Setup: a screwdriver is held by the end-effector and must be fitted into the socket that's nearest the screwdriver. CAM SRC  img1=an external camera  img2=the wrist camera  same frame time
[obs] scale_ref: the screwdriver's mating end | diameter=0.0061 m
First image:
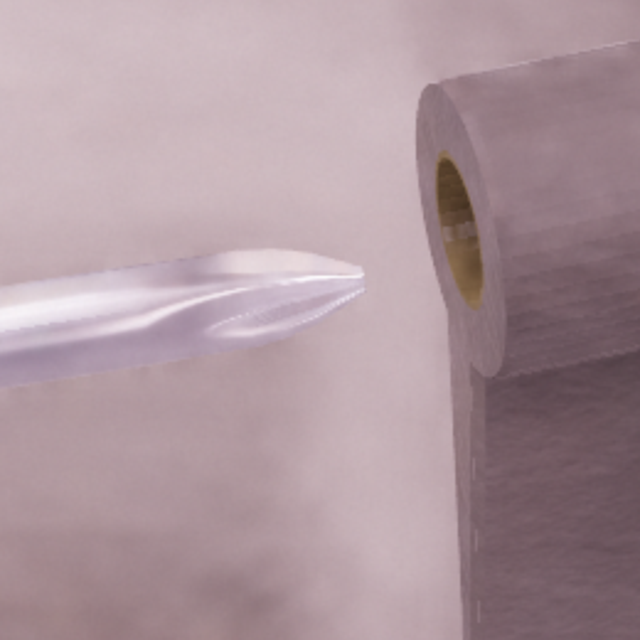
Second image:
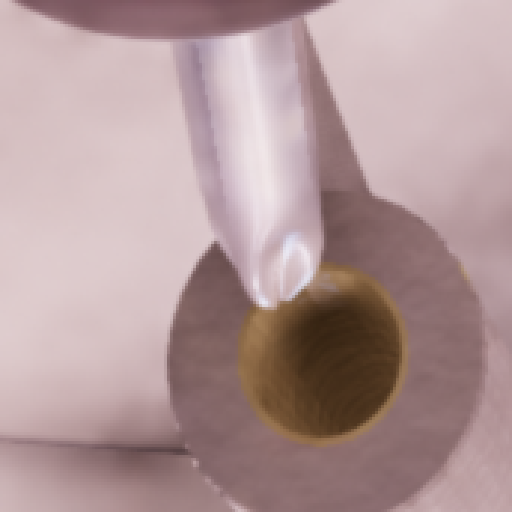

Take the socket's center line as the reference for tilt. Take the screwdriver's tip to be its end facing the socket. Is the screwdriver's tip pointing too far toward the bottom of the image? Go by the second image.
Yes

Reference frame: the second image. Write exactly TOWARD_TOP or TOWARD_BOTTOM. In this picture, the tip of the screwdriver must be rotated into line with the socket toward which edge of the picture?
TOWARD_TOP

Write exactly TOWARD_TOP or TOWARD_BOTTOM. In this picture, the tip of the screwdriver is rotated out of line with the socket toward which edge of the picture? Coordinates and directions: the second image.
TOWARD_BOTTOM

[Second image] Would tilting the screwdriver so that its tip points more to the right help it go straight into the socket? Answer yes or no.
yes

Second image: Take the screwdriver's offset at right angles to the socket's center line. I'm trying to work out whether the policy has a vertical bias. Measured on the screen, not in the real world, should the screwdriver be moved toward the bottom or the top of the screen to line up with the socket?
Bottom

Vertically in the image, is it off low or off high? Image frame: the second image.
High

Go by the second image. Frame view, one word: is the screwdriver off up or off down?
up

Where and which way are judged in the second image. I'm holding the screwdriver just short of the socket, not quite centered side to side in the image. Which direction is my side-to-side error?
Leftward.
